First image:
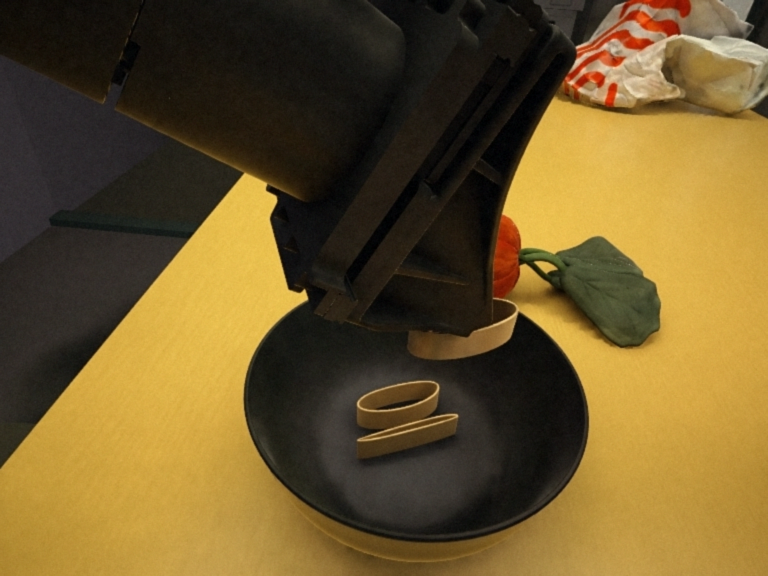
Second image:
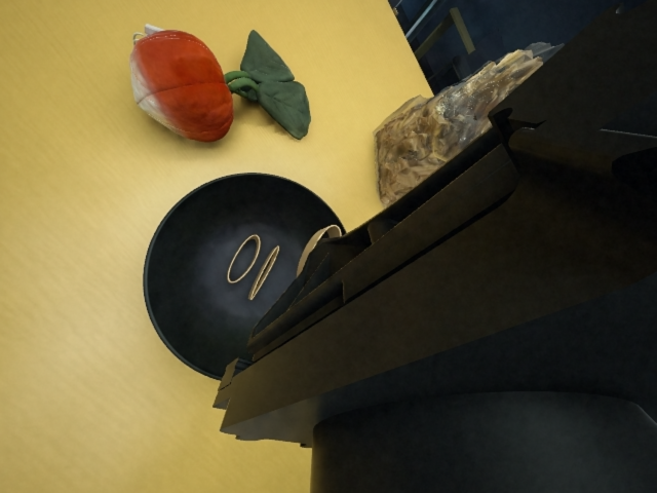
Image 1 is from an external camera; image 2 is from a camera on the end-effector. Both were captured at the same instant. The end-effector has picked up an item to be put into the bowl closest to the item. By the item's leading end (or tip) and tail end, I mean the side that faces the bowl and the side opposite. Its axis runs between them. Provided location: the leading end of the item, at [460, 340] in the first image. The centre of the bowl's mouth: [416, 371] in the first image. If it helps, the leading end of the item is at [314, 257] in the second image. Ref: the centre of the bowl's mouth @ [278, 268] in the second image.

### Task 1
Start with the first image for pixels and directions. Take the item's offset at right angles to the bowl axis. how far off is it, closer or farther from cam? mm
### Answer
closer, 5.1 mm
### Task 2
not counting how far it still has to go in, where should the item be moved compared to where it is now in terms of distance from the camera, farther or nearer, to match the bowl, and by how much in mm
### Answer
farther, 5.1 mm
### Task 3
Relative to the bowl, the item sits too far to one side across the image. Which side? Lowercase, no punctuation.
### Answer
right
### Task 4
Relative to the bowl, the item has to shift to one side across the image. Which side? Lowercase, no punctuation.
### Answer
left
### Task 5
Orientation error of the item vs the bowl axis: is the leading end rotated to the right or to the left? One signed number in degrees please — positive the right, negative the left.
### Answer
-0.7
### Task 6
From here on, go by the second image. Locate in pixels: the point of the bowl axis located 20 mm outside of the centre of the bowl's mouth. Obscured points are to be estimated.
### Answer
[287, 266]
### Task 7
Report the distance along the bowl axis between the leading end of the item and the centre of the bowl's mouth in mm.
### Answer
29.8 mm
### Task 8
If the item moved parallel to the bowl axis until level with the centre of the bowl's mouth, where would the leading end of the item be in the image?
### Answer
[299, 261]
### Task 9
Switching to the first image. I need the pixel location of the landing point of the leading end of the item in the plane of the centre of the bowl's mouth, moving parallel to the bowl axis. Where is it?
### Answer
[451, 385]
